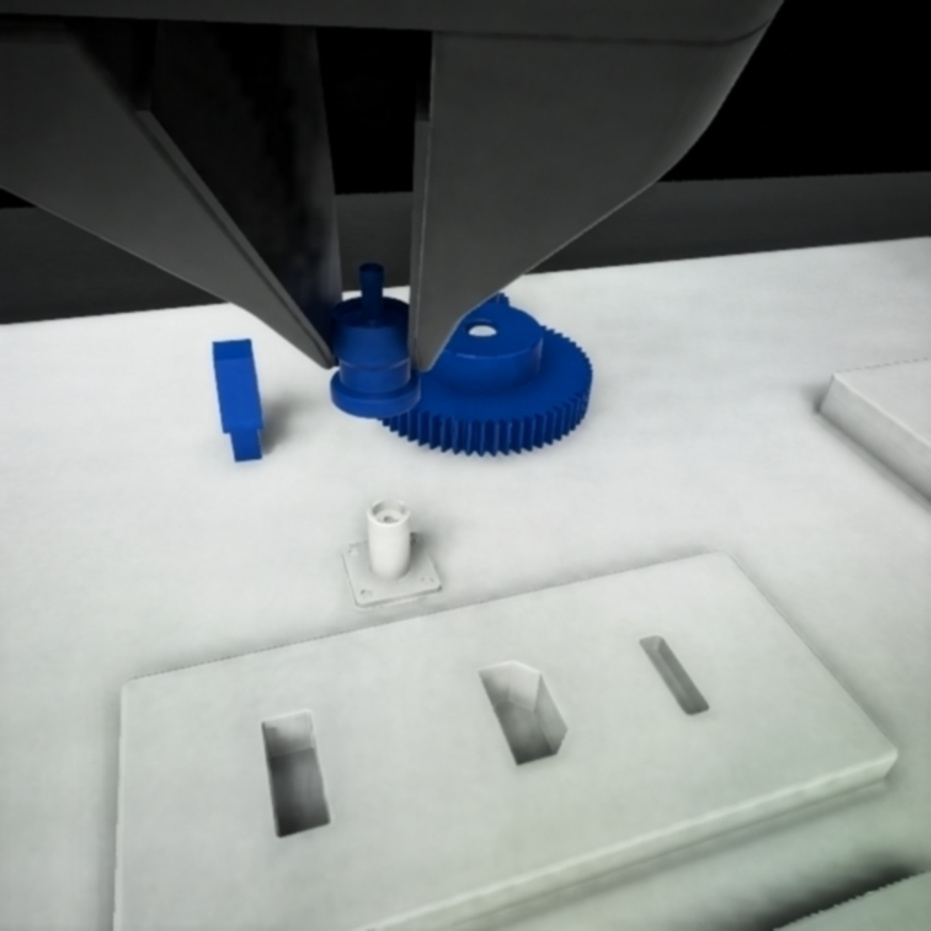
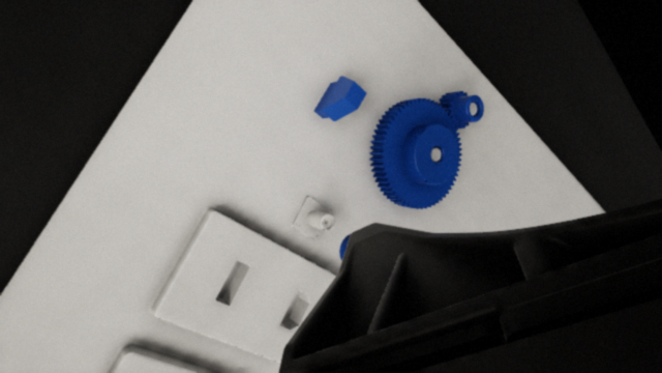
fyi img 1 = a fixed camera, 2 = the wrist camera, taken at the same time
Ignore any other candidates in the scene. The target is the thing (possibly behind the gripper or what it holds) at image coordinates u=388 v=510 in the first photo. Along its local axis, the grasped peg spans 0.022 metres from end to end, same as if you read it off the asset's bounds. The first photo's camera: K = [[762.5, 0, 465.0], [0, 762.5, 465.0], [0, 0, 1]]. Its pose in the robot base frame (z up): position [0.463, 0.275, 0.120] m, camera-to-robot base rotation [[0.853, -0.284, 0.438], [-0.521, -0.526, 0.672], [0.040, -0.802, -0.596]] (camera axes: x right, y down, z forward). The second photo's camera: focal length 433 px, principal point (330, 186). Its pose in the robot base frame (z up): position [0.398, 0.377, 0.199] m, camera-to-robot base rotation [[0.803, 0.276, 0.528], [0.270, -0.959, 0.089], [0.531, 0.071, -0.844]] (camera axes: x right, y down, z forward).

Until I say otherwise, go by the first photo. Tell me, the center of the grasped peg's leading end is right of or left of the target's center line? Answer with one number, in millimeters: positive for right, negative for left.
-1.6
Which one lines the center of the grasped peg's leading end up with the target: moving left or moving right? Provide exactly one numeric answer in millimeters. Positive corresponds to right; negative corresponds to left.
1.6
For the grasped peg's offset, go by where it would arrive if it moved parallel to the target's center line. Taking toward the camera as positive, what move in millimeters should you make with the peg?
-9.8 mm
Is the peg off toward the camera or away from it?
toward
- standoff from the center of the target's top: 32.2 mm
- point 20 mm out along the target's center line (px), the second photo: (352, 229)
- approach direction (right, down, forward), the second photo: [-0.53, -0.07, 0.84]
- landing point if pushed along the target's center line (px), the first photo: (381, 545)
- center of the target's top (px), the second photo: (328, 222)
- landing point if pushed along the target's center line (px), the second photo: (314, 236)
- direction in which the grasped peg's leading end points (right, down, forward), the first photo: [-0.03, 0.82, 0.57]
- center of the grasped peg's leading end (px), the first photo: (375, 397)
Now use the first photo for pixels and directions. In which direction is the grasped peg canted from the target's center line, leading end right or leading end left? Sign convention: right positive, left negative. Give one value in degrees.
0
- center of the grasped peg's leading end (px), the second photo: (353, 249)
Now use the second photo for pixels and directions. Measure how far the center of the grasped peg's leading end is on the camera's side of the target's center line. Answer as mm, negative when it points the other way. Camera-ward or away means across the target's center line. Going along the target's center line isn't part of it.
5.5
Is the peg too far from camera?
No
